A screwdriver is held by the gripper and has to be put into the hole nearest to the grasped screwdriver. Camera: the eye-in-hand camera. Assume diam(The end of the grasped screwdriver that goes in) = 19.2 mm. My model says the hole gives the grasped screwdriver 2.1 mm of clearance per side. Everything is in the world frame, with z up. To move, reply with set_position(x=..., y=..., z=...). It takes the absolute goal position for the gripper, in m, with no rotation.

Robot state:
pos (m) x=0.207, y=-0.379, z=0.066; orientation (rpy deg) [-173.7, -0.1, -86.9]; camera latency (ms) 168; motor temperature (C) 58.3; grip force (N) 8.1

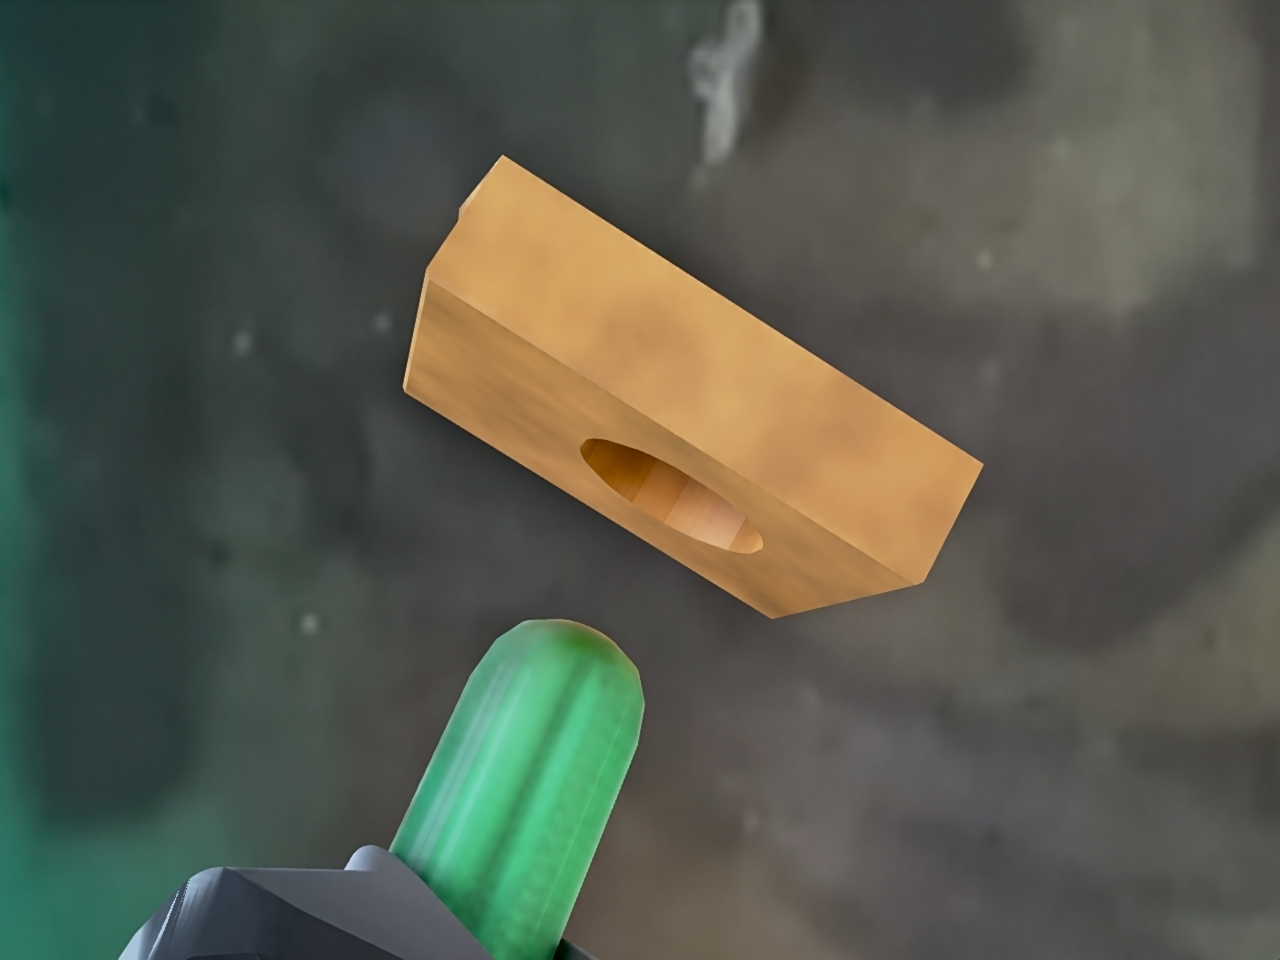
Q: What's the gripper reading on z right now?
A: 0.066
